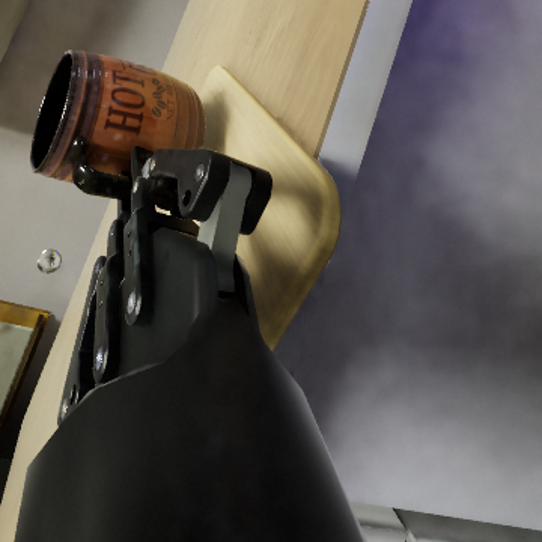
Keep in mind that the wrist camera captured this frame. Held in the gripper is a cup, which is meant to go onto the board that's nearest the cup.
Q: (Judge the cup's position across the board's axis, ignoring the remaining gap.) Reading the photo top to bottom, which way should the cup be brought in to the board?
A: Toward the bottom

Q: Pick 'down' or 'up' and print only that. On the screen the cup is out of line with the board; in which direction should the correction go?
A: down

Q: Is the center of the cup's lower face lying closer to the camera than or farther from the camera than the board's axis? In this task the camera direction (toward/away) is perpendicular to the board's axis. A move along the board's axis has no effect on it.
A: Farther

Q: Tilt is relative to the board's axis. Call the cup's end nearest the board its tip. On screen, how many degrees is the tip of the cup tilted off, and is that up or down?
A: 6°, up

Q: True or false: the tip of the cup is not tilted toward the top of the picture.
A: False

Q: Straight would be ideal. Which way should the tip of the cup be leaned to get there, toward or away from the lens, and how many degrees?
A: Toward the lens, 20°

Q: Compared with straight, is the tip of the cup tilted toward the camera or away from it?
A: The tip is tilted 20° away from the camera.
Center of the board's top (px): (206, 177)
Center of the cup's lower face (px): (174, 133)
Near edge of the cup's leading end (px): (205, 140)
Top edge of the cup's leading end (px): (186, 86)
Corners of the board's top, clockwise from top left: (214, 59), (345, 197), (185, 467), (162, 171)
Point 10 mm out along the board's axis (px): (195, 173)
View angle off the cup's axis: 56°
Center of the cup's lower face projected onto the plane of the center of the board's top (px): (207, 145)
